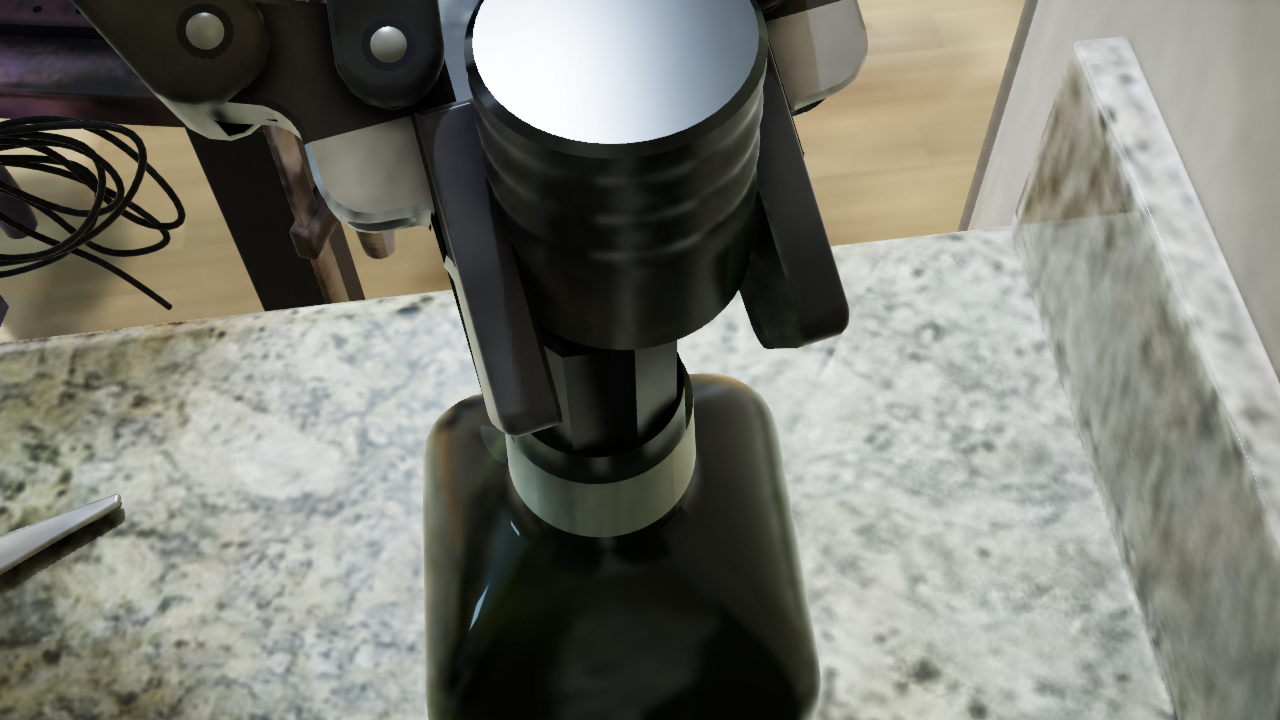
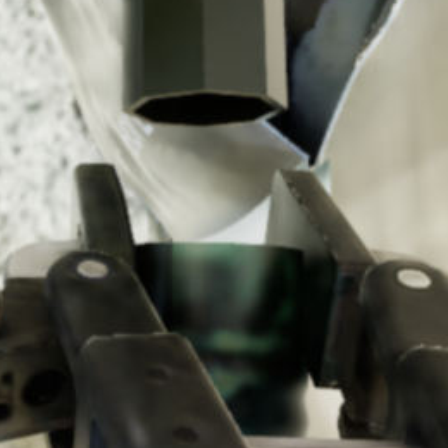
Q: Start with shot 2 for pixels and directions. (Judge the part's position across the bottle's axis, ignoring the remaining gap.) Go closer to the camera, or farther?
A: Closer.

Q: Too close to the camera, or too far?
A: Too far.

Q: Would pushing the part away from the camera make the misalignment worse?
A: Yes
